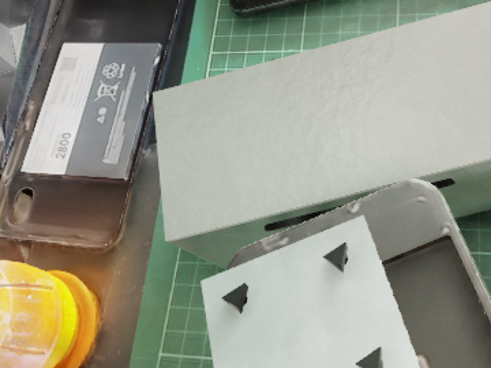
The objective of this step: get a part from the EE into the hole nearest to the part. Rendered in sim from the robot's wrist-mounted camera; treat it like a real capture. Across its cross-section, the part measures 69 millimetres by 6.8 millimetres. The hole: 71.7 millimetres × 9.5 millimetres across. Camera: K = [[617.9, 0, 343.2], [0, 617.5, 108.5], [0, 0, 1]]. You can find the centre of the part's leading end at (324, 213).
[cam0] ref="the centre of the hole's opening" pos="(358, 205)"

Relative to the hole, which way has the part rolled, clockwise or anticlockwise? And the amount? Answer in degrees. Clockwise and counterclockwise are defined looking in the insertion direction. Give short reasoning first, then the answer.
Across its leading end, its midline runs from (233, 250) to (415, 175)
Matched to the hole, that would run from (233, 250) to (415, 175)
So it's rolled about 0°
Answer: 0°

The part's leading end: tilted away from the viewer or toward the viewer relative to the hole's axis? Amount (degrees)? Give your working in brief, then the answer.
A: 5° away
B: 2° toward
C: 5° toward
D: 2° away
Leading end at (324, 213)
10 mm back along its center line: (335, 243)
If it were straight, that would be at (331, 245)
The difference has a component of 0.7 px toward the viewer
At about 0.79 px/mm, that's 0.7 / 0.79 = 0.9 mm
Its rear end leans asin(0.9 / 10) = 5° that way, so its leading end points away from the viewer
Answer: A

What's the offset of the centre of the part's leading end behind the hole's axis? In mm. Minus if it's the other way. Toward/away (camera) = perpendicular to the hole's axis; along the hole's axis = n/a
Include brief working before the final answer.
Leading end at (324, 213), hole at (358, 205)
Gap along the axis ≈ 10.6 mm
Pushed straight in, it lands at (317, 179)
Its miss has a component of 33.1 px toward the viewer
Scale that way ≈ 0.9 px/mm
Offset = 33.1 / 0.9 = 36.8 mm
Answer: -36.8

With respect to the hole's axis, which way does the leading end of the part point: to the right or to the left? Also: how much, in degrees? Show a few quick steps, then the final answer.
Leading end at (324, 213)
10 mm back along its center line: (335, 243)
If it were straight, that would be at (331, 245)
The difference has a component of 4.8 px to the right
At about 3.43 px/mm, that's 4.8 / 3.43 = 1.4 mm
Its rear end leans asin(1.4 / 10) = 8° that way, so its leading end points to the left
Answer: Left, 8°
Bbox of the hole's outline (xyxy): [264, 178, 455, 231]
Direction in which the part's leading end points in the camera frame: [-0.34, -0.81, 0.49]
